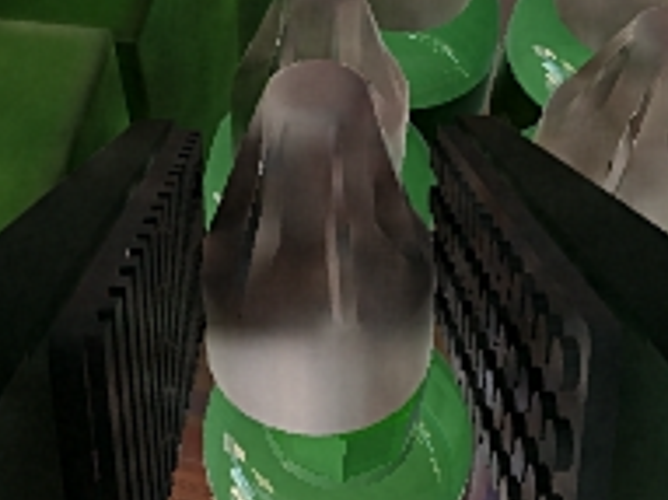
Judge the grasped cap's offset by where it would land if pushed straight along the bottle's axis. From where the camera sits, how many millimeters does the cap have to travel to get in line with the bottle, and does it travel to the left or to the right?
3.5 mm, to the right

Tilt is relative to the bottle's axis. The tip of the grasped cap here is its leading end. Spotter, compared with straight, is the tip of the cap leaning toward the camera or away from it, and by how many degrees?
Toward the camera, 12.7°

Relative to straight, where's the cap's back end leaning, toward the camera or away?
It's leaning away from the camera.

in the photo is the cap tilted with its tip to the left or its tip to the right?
right

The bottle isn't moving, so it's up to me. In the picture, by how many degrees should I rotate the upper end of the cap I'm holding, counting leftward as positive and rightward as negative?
-2.2°
